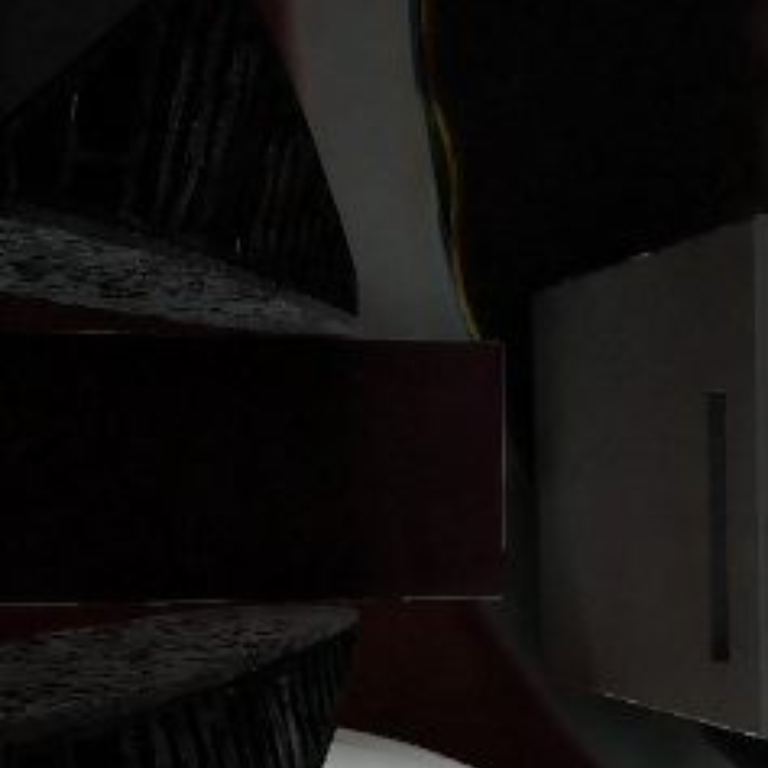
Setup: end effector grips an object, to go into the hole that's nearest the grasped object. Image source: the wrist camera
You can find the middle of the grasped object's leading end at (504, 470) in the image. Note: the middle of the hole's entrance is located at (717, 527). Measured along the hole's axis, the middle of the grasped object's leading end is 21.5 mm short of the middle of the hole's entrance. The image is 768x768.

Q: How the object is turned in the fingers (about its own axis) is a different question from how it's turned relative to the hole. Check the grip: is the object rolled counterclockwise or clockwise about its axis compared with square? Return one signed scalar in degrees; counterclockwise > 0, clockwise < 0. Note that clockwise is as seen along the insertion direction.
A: -2
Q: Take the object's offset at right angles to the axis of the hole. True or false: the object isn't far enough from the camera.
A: False
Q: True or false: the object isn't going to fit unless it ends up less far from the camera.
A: True
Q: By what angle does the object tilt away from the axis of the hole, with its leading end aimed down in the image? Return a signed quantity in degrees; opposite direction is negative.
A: +1
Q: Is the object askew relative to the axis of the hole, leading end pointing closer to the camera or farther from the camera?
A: Closer
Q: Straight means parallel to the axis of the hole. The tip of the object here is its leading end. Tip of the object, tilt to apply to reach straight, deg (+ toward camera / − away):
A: -8°
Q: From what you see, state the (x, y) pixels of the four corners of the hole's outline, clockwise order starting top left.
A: (706, 391), (724, 388), (728, 665), (711, 661)
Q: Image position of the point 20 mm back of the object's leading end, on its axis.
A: (293, 468)
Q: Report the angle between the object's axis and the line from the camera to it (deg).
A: 83
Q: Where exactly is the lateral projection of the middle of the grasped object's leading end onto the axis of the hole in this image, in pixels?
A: (512, 530)
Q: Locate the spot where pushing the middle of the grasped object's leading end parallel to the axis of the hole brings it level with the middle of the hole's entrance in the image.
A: (707, 470)
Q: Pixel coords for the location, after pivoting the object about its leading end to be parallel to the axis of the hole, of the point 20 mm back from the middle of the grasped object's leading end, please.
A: (295, 470)
